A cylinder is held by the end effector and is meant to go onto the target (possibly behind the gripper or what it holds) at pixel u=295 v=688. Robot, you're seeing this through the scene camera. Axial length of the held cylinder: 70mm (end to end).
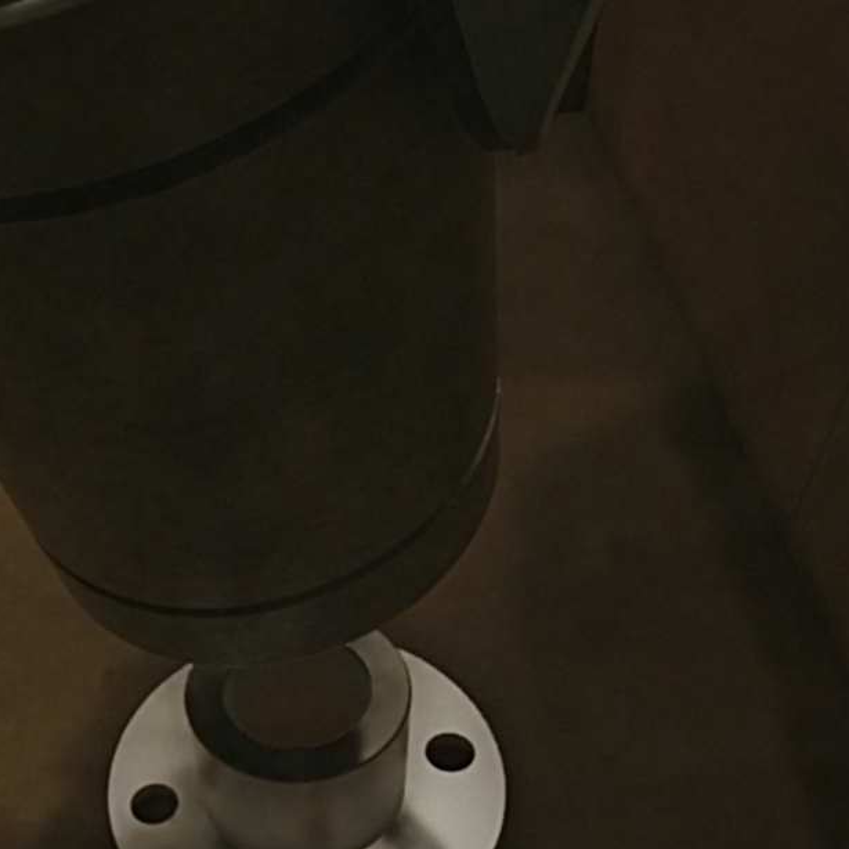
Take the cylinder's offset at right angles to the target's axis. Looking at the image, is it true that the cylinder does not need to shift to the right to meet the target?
No
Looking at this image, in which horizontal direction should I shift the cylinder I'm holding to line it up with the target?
To the right.
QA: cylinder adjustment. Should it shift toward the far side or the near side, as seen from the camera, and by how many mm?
Near side, 9 mm
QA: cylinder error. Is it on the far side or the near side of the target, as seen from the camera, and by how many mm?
Far side, 9 mm
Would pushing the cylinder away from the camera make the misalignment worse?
Yes
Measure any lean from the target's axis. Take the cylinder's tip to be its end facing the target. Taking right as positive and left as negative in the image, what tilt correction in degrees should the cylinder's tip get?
-8°
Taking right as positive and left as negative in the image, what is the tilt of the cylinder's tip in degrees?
8°
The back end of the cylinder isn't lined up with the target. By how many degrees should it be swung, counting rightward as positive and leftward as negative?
+8°
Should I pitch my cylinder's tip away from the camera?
No.
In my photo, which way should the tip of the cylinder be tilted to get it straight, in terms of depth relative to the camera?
Toward the camera
